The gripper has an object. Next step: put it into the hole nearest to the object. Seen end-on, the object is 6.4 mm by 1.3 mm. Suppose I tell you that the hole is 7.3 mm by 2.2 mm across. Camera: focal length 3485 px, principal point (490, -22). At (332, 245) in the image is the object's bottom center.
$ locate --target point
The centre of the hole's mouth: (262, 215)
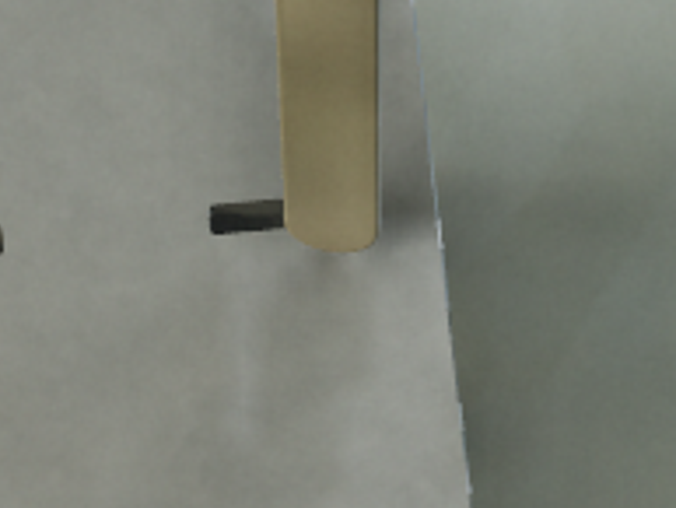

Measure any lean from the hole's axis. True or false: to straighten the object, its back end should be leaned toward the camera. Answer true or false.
true
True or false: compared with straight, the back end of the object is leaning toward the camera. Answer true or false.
false
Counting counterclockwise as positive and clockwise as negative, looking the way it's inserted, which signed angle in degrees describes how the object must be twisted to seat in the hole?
15°
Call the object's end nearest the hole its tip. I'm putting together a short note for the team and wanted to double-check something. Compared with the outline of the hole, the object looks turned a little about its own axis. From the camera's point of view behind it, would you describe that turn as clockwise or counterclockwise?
Clockwise
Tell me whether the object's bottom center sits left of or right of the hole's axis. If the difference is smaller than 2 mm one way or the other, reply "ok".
Right
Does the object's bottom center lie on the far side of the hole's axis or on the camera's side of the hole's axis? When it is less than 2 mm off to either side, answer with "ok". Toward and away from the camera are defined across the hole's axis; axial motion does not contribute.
Camera's side
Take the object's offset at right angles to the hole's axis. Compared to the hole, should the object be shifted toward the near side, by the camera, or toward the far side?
Toward the far side, 2.5 mm.
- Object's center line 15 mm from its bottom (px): (330, 125)
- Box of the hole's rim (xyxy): [207, 195, 317, 235]
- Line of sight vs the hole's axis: 20°
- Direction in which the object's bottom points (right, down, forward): [-0.03, 0.57, 0.82]
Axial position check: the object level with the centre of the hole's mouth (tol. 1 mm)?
Yes
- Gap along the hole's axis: 0.6 mm
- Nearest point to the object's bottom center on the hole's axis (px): (262, 212)
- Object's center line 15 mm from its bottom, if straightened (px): (333, 165)
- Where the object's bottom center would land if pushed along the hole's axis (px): (332, 248)
